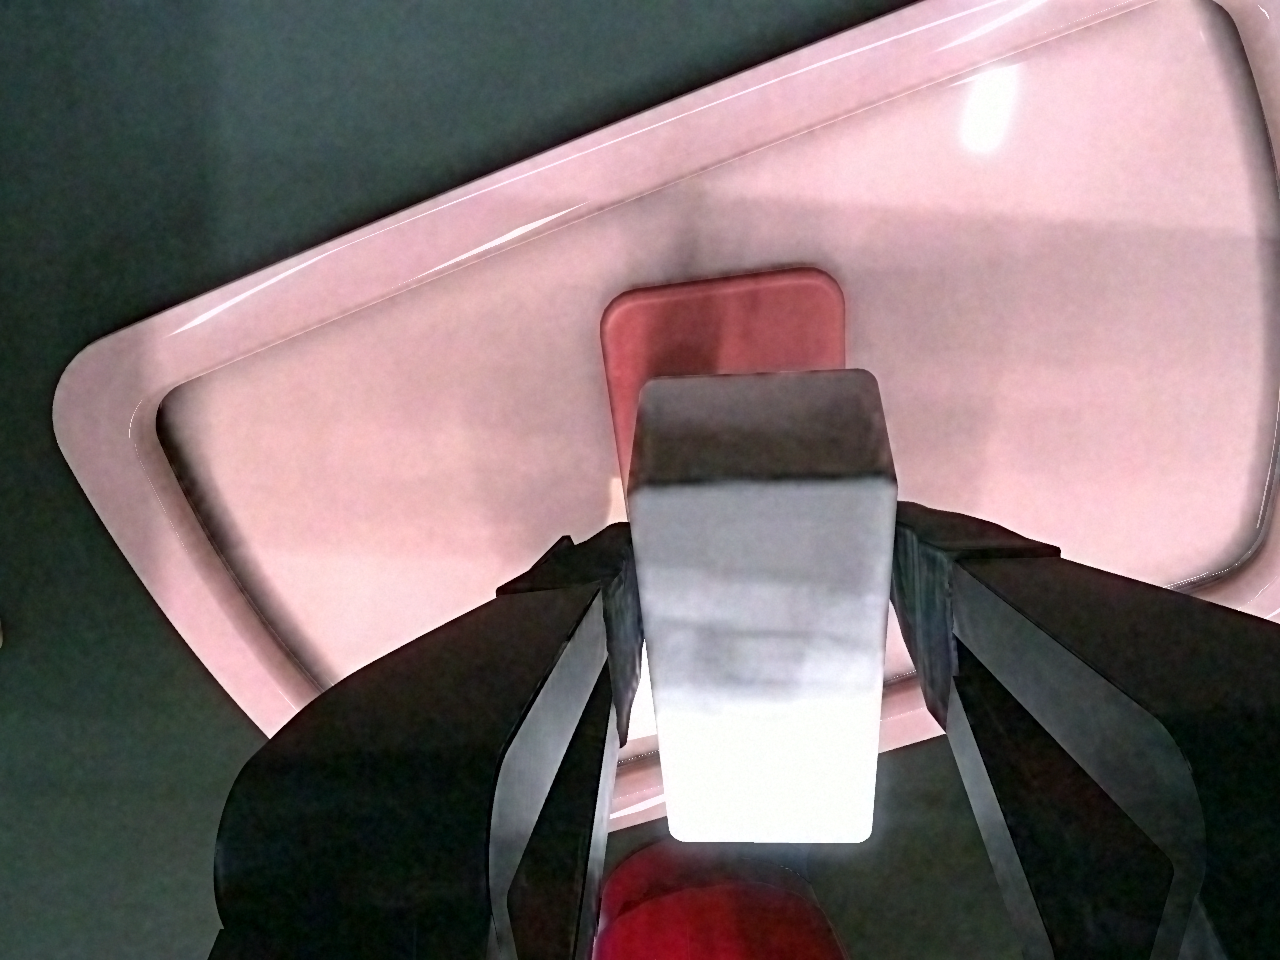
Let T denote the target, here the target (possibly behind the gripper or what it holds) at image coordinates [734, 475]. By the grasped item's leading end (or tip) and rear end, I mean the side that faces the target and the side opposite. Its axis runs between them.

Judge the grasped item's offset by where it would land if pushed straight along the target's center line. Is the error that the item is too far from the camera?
No

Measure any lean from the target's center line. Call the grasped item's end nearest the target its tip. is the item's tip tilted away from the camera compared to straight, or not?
no

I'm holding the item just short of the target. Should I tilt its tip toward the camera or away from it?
Away from the camera.

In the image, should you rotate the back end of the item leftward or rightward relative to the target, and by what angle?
Rightward, 8°
